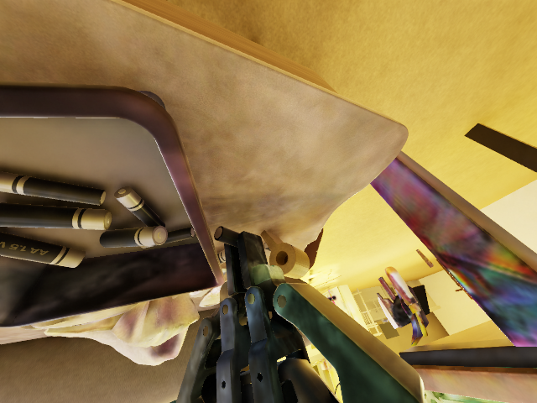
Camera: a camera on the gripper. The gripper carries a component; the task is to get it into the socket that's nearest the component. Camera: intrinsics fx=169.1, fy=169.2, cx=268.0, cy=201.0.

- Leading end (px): [261, 248]
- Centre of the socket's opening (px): [281, 258]
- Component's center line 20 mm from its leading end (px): [244, 242]
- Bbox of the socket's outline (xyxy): [275, 250, 287, 265]
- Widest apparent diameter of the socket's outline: 15 px
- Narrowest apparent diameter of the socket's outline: 12 px
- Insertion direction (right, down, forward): [0.58, 0.42, 0.69]
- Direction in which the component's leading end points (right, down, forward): [0.63, 0.42, 0.66]
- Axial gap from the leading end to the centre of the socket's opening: 39.0 mm
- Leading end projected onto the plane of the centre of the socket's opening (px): [284, 257]
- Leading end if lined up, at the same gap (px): [257, 249]
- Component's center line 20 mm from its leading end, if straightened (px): [245, 242]
